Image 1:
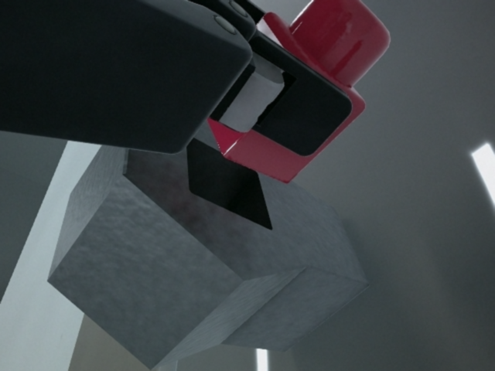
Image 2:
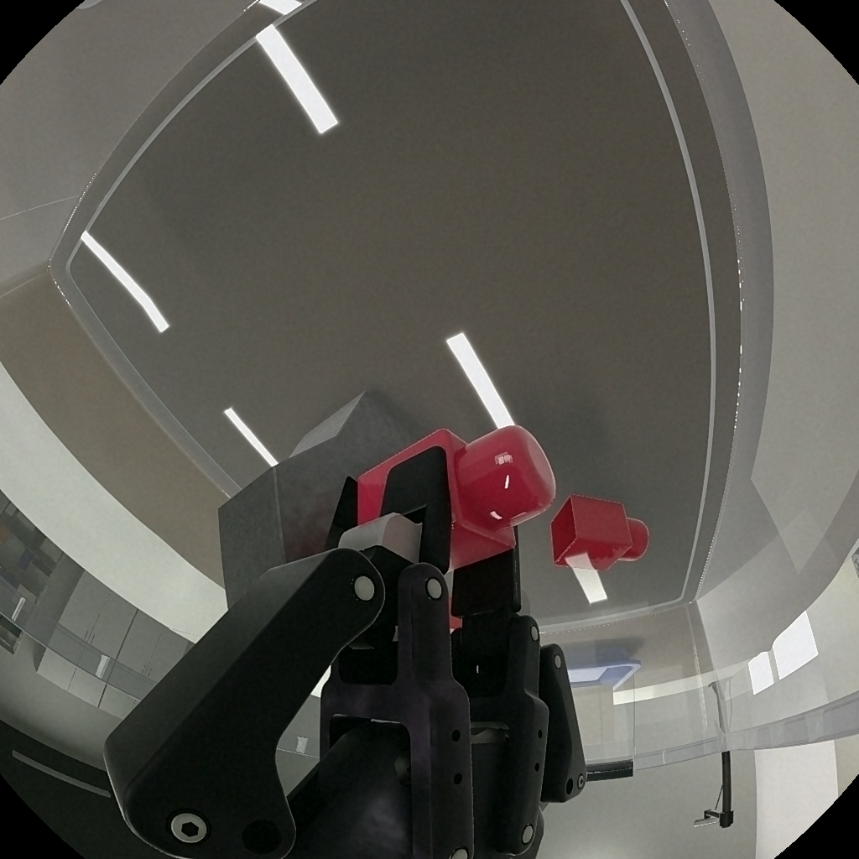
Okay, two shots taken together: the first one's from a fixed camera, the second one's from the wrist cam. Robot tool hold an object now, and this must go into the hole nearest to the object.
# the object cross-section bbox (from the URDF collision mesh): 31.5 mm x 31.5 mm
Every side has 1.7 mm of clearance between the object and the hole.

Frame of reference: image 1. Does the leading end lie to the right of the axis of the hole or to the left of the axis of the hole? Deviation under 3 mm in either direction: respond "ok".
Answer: Left
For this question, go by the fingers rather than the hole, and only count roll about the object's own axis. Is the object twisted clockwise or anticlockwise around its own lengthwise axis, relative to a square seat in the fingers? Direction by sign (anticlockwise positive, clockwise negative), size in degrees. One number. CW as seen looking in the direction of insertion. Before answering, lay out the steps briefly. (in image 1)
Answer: Across its leading end, its midline runs from (208, 124) to (272, 154)
Square in the fingers, that would run from (206, 119) to (274, 160)
So it's rolled about 11° anticlockwise
Final answer: 11
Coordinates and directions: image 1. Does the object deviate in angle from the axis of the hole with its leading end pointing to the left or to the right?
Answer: Left
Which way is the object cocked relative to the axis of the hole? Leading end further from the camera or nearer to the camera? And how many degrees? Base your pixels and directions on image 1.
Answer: 1° nearer
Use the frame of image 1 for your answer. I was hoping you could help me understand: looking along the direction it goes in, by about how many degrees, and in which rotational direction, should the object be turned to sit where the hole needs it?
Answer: 15° clockwise
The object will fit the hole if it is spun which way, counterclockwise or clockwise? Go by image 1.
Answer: clockwise
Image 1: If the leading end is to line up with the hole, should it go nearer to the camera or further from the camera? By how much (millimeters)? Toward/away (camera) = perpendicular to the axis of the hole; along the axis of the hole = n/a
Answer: 0.1 mm nearer
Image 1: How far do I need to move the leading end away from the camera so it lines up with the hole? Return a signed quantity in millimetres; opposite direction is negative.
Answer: -0.1
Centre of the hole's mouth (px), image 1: (228, 180)
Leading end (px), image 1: (242, 140)
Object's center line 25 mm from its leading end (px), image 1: (291, 87)
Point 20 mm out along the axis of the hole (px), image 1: (262, 141)
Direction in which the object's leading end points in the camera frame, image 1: [-0.64, 0.65, 0.41]
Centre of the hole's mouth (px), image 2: (370, 534)
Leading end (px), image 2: (392, 530)
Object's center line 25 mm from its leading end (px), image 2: (449, 504)
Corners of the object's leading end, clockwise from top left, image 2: (357, 475), (418, 503), (425, 580), (358, 563)
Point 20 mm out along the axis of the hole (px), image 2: (408, 519)
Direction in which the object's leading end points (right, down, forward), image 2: [-0.76, 0.46, 0.46]
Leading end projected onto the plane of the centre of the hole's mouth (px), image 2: (363, 540)
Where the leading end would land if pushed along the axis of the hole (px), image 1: (217, 171)
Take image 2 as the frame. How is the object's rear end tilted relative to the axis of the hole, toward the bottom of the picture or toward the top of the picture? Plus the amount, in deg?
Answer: 2° up
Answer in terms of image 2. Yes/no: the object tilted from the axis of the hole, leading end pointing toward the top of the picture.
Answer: No
